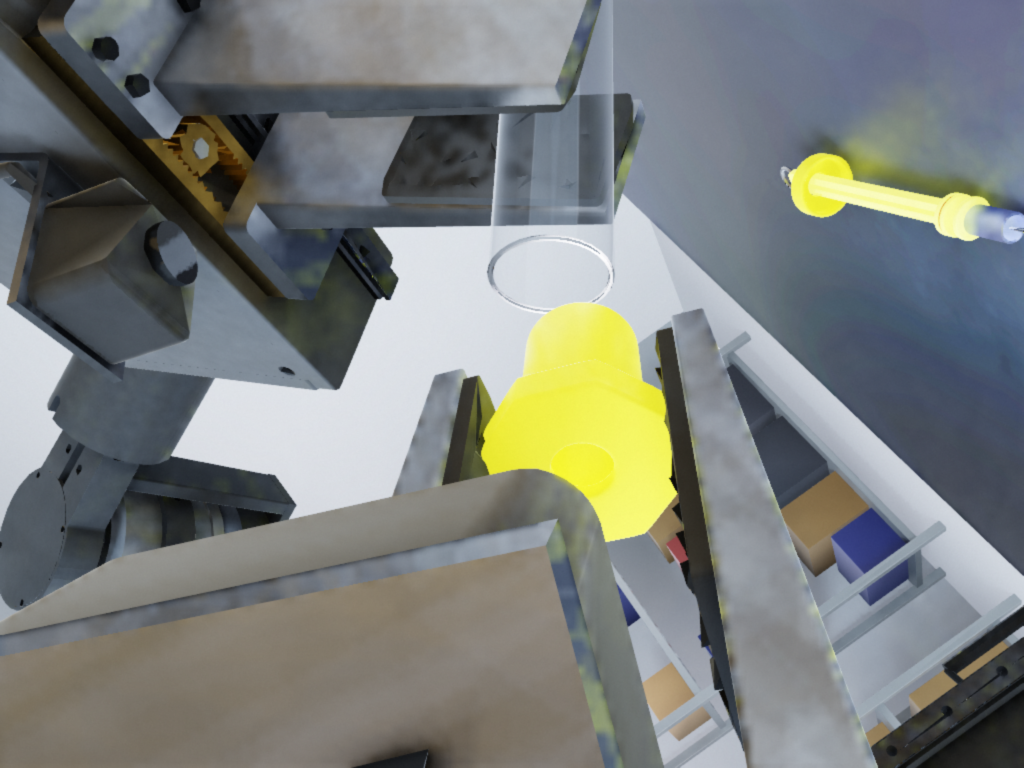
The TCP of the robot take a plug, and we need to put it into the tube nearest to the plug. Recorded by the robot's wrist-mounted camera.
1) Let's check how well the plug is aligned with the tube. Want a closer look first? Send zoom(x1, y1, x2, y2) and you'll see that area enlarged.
zoom(280, 160, 750, 630)
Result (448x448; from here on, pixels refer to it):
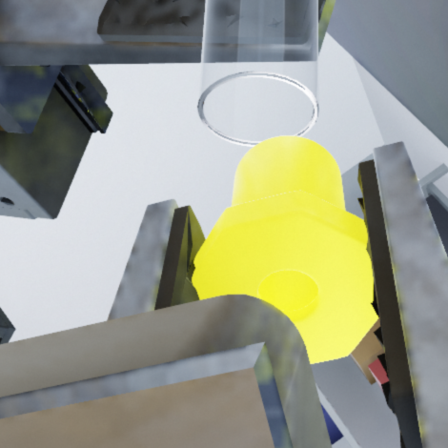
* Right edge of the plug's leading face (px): [341, 182]
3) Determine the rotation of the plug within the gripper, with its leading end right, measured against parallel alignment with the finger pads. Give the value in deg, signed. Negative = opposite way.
-0.1
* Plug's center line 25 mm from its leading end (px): [288, 280]
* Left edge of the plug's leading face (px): [234, 180]
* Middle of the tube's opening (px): [258, 113]
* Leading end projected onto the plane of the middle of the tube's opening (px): [288, 120]
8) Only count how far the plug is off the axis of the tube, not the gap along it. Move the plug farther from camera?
No
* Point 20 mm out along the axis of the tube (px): [254, 225]
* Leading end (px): [287, 181]
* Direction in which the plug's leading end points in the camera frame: [0.06, -0.53, 0.85]
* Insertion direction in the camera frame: [0.05, -0.86, 0.50]
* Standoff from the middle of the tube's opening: 11.4 mm
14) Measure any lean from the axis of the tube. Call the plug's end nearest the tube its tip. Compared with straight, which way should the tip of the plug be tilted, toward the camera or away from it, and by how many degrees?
Toward the camera, 27.7°
